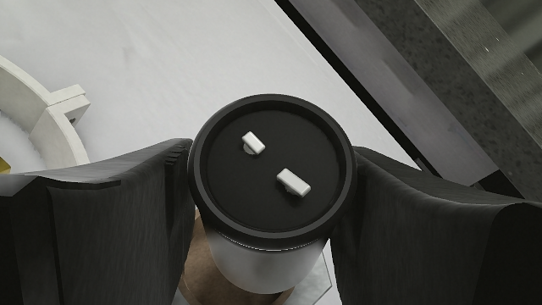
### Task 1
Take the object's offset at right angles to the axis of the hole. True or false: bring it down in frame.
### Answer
True
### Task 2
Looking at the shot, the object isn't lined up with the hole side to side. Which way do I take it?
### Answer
Left
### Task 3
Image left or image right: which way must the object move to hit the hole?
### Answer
Image left
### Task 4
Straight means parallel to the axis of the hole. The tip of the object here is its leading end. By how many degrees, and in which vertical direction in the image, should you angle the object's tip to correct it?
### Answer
2° up
